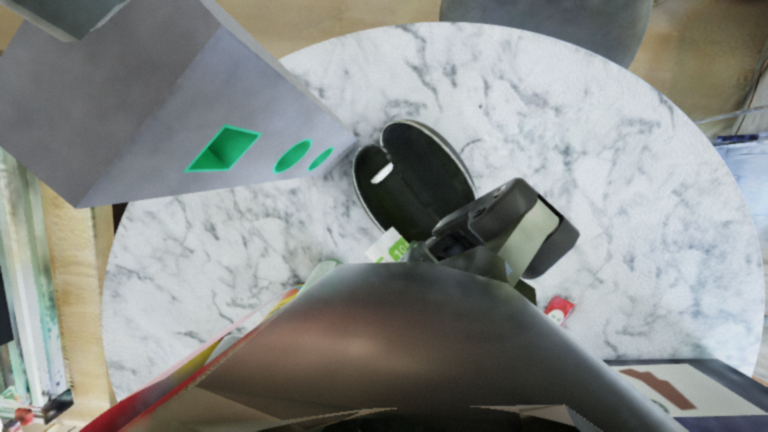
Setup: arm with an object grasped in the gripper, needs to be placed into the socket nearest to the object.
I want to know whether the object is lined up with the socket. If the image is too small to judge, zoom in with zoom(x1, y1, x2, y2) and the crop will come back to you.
zoom(250, 120, 450, 320)
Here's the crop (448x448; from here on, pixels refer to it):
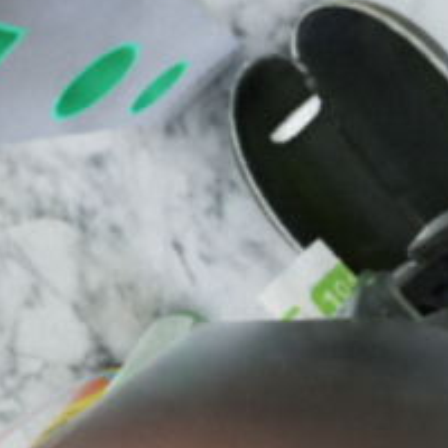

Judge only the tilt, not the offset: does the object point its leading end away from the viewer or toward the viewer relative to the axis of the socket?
Away

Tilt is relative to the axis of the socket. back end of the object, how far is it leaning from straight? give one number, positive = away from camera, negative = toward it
-13.2°

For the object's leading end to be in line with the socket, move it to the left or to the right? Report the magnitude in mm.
Left, 3.0 mm

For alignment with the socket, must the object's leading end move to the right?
No

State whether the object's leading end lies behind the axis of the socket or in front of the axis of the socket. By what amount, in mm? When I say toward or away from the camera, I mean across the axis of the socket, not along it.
Can't tell exactly from this view: somewhere between 2.0 mm in front and 8.0 mm behind. A closer look or another angle would help.

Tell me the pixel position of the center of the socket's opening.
[96, 82]

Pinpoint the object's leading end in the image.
[287, 268]

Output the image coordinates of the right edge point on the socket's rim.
[134, 49]

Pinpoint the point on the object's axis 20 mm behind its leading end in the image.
[329, 312]

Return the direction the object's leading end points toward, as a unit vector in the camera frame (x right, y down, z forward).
[-0.69, -0.72, 0.08]

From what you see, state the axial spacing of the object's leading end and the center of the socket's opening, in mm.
82.8 mm

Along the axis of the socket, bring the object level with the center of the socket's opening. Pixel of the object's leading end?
[105, 77]

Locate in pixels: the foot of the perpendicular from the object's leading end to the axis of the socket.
[282, 275]

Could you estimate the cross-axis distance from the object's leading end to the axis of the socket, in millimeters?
3.8 mm
